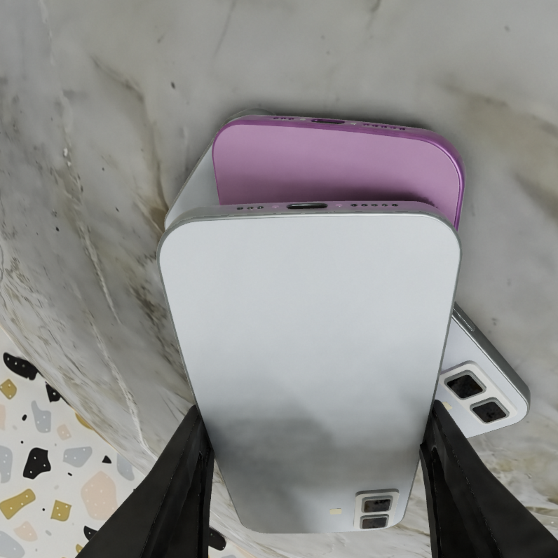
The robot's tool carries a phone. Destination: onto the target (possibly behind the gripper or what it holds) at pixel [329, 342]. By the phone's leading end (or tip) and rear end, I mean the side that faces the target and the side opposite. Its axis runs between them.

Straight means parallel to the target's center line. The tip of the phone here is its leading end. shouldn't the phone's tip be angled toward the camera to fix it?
yes
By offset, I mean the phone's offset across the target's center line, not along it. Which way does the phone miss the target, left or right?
right
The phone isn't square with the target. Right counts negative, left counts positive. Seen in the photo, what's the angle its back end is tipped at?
-20°
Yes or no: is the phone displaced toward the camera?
No
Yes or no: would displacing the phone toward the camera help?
Yes
